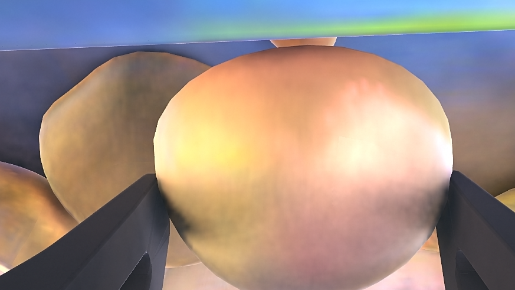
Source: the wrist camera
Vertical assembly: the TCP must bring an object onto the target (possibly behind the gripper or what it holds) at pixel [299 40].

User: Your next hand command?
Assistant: It's lined up and straight, so push it straight on.
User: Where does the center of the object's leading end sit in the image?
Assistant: [305, 155]
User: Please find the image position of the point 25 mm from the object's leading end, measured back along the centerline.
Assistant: [307, 277]
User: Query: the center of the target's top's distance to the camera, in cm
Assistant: 14.3 cm
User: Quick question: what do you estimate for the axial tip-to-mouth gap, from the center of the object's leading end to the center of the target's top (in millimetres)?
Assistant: 36.3 mm
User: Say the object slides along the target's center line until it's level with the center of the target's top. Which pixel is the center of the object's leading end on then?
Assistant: [300, 35]
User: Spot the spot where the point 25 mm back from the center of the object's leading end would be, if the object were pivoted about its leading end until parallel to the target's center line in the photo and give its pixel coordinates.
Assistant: [310, 276]
